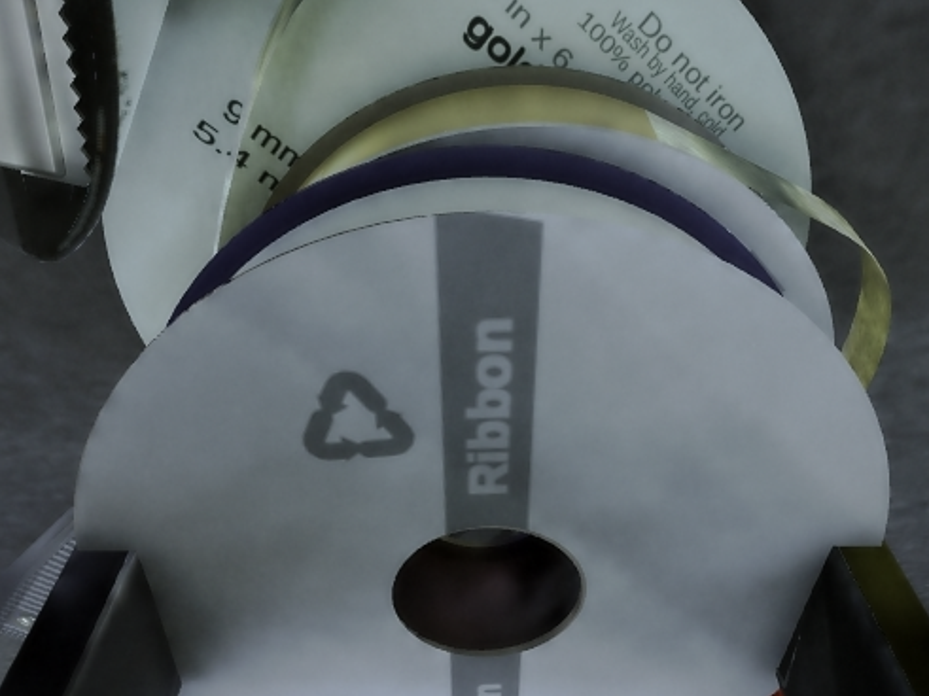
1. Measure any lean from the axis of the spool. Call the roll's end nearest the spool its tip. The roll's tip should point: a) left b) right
b

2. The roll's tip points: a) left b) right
a

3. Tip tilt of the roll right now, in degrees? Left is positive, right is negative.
+1.6°

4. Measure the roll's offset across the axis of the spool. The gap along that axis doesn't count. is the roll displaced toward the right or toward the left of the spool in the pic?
toward the left

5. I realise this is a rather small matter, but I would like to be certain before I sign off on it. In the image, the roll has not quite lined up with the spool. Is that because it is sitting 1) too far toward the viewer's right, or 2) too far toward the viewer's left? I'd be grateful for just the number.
2

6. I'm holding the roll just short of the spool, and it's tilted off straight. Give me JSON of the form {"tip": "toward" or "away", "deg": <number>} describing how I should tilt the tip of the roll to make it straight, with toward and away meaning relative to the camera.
{"tip": "toward", "deg": 9.4}
